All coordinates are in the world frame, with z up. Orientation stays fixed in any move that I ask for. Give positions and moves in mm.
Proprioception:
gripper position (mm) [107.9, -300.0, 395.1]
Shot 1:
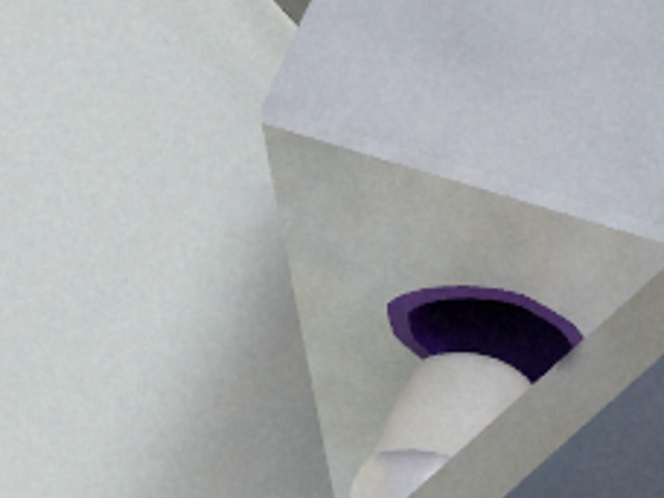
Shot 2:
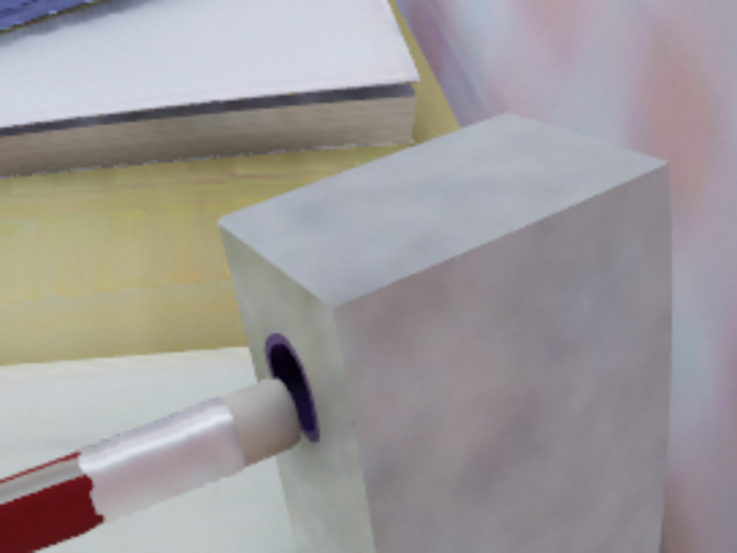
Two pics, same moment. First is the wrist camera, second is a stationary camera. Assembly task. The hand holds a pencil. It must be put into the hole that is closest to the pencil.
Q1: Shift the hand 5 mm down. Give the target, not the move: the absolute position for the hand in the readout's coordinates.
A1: [107.9, -300.0, 390.1]
